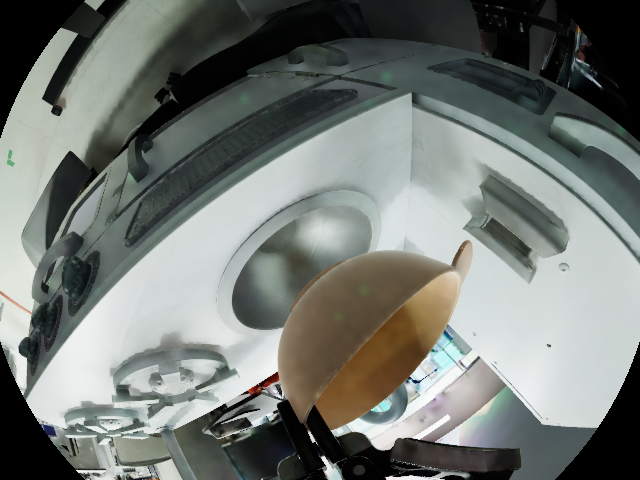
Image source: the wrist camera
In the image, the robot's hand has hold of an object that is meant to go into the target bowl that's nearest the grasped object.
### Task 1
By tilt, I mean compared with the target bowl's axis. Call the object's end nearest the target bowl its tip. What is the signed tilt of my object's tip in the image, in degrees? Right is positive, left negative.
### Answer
-5.5°
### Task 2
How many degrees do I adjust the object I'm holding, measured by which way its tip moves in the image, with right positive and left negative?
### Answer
5.5°
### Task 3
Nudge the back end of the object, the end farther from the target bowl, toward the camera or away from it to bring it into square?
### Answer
Away from it
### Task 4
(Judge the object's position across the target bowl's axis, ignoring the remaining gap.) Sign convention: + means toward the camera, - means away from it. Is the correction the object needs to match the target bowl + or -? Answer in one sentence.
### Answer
The correction is -.
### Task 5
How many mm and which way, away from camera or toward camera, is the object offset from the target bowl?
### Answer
27 mm toward the camera.
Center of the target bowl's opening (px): (310, 278)
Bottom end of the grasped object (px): (334, 308)
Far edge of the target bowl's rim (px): (329, 302)
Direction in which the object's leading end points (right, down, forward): [-0.55, -0.39, 0.74]
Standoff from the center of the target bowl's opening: 45 mm
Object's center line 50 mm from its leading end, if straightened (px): (383, 365)
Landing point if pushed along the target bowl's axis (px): (299, 264)
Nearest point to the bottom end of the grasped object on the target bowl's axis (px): (342, 317)
